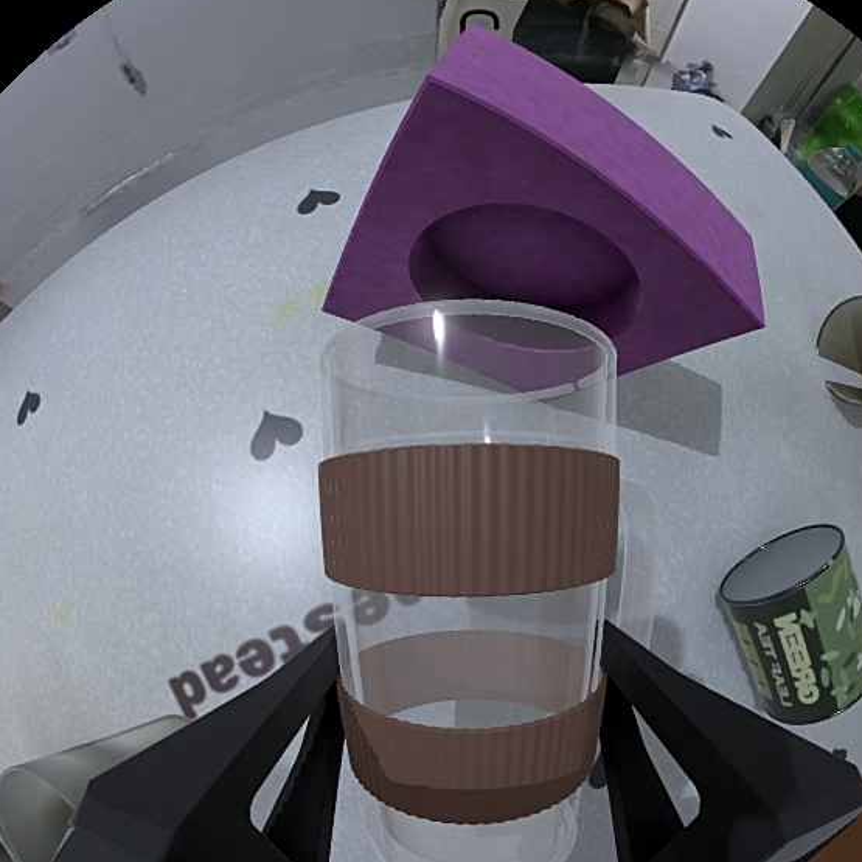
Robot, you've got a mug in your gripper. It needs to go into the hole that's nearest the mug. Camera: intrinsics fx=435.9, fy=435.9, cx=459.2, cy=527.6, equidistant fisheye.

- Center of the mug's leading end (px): [466, 363]
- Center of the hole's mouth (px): [523, 291]
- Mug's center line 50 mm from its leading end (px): [470, 568]
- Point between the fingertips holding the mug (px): [471, 641]
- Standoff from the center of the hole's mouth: 42.7 mm
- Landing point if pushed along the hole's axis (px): [499, 242]
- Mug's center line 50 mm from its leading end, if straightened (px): [416, 564]
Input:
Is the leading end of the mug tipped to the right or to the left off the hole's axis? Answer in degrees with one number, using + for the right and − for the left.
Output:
-14.2
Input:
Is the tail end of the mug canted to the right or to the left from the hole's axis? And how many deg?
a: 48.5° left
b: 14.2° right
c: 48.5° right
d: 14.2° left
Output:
b
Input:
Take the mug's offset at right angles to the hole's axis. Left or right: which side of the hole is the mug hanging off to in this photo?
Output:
left
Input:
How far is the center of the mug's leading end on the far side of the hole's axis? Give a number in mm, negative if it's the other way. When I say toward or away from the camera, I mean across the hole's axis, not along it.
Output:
-20.8
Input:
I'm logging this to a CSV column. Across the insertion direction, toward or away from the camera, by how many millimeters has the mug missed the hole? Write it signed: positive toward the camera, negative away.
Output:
20.8
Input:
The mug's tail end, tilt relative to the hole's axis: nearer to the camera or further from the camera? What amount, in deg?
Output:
Further, 9.1°
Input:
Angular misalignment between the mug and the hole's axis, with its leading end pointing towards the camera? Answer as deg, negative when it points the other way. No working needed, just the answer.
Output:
+9.1
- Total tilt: 16.8°
